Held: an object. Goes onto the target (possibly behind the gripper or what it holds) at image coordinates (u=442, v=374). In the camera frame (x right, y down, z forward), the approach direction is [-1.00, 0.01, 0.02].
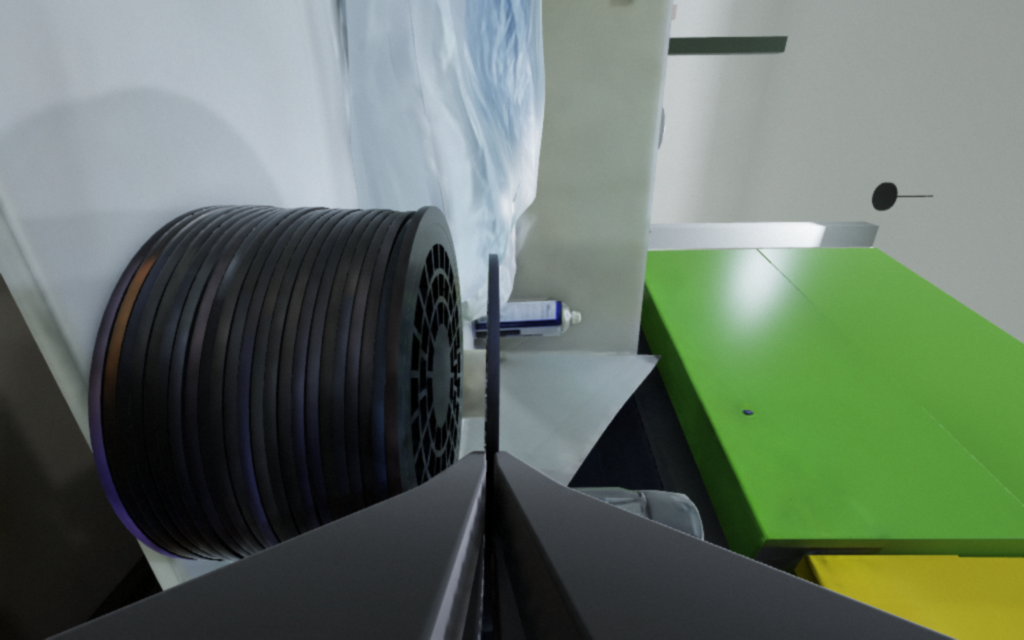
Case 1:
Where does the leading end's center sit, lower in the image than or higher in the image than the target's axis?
Lower
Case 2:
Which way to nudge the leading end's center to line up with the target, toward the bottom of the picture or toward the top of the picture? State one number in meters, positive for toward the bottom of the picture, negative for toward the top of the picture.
-0.015
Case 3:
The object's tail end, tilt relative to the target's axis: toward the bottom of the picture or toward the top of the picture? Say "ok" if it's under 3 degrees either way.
ok
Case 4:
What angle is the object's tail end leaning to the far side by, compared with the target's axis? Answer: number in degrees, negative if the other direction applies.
5
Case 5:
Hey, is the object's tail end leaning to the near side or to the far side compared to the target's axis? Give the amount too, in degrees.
Far side, 5 degrees
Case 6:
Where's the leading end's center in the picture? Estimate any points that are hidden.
(485, 424)
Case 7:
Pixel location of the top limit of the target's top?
(446, 219)
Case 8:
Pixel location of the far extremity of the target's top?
(463, 381)
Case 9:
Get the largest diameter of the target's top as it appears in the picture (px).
356 px
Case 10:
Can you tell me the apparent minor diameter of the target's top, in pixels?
66 px
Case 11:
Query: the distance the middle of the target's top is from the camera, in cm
13.8 cm
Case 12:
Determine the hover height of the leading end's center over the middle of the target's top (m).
0.013 m
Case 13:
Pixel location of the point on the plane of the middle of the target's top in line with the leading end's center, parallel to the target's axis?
(440, 424)
